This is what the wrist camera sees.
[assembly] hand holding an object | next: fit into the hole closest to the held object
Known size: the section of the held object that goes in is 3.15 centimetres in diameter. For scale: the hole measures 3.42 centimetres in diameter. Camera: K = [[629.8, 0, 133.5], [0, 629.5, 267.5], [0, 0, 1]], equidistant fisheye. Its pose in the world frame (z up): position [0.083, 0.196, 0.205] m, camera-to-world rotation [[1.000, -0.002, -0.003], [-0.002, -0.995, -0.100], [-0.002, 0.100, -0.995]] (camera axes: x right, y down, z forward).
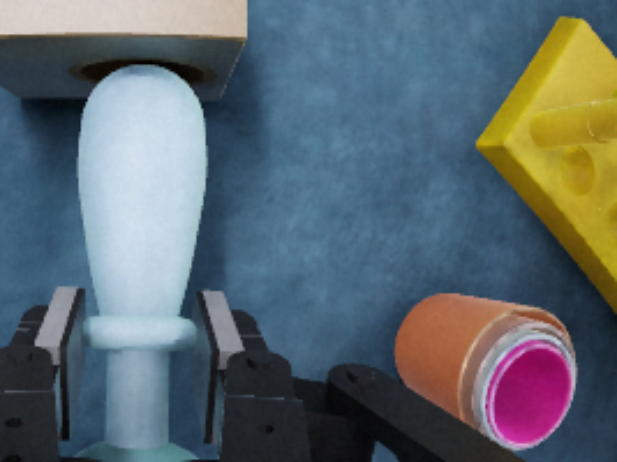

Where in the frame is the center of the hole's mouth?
x=142, y=73
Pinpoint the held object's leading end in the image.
x=143, y=70
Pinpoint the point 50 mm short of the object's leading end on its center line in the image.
x=140, y=263
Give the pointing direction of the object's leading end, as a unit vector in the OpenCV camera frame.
[0.02, -0.99, 0.11]
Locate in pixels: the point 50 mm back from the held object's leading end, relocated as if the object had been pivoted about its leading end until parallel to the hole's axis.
x=137, y=264
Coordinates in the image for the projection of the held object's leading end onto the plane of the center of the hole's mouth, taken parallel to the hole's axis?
x=144, y=64
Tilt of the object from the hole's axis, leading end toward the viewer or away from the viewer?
away
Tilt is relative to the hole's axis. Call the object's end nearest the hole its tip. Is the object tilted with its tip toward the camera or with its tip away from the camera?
It's tilted 12° with its tip away from the camera.
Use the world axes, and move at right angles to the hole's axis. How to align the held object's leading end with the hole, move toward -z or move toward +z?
-z
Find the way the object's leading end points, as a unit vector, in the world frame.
[0.02, 0.98, -0.20]
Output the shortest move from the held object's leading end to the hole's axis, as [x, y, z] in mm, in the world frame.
[-0.3, 0.0, -11.8]
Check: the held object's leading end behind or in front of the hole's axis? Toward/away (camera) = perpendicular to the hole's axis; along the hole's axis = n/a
in front
